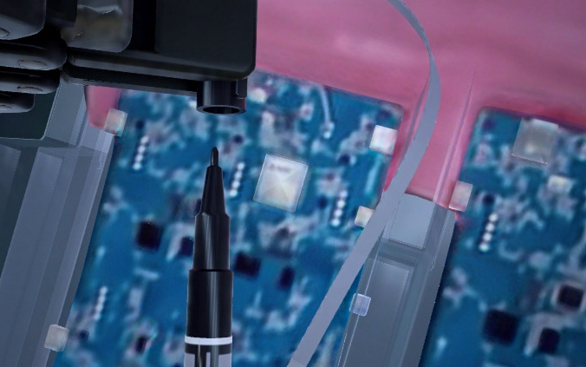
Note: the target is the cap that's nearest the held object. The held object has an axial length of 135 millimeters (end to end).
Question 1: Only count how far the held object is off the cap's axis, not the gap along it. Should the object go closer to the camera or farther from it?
Farther
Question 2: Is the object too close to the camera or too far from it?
Too close
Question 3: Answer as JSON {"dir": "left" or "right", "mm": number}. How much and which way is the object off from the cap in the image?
{"dir": "left", "mm": 1}
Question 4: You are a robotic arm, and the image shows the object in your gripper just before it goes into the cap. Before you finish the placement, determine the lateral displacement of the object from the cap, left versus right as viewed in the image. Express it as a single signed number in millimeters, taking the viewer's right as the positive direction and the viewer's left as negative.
-1 mm
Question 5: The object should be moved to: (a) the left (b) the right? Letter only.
b
